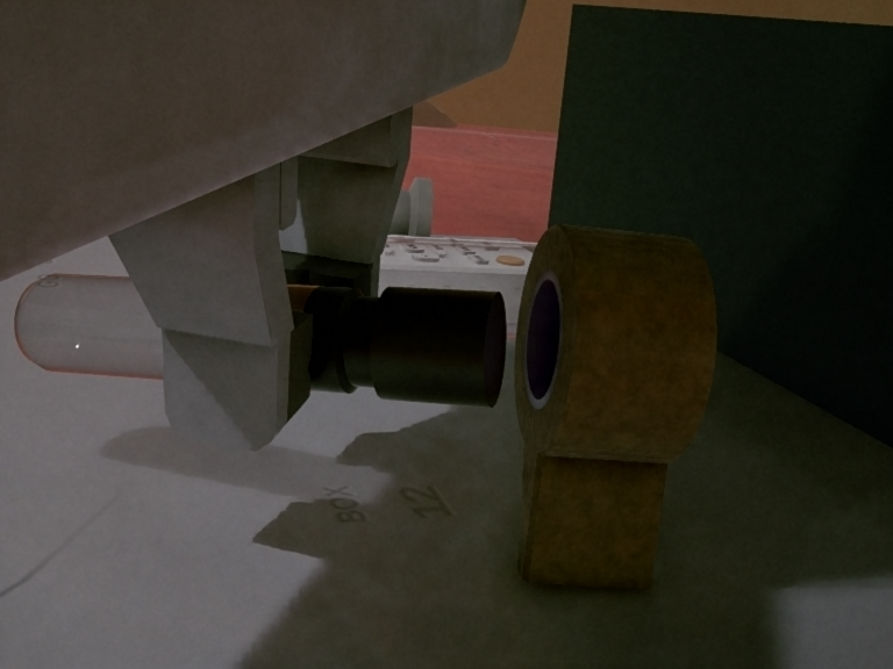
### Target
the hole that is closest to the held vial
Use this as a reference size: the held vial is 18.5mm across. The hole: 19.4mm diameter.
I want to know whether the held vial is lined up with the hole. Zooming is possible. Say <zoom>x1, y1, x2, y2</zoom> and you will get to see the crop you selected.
<zoom>260, 200, 630, 570</zoom>
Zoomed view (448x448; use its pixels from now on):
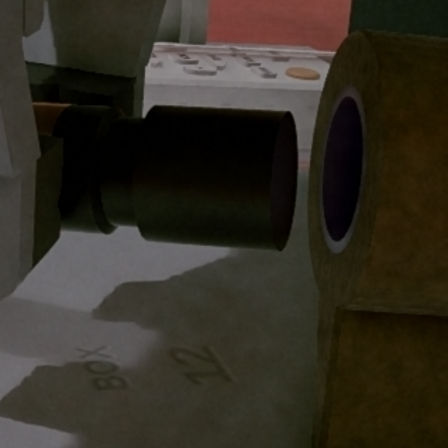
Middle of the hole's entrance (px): [341, 168]
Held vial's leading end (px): [285, 181]
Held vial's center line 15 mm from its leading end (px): [175, 174]
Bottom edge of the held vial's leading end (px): [280, 251]
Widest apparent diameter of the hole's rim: 146 px
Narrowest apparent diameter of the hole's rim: 38 px
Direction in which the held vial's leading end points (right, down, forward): [0.97, 0.06, -0.24]
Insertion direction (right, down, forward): [0.98, 0.08, 0.16]
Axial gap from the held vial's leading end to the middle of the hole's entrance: 0.76 cm
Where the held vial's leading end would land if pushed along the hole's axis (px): [340, 185]
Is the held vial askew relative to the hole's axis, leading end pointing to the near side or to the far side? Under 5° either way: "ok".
Near side
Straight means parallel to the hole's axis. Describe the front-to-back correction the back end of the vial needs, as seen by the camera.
Leaning toward the camera
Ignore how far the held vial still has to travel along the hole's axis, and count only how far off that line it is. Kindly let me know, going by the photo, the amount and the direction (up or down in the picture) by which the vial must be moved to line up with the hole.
Up, 2.2 mm
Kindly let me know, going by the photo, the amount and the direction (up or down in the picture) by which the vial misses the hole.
Down, 2.2 mm
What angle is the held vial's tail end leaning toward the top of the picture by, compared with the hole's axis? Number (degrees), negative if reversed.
-1
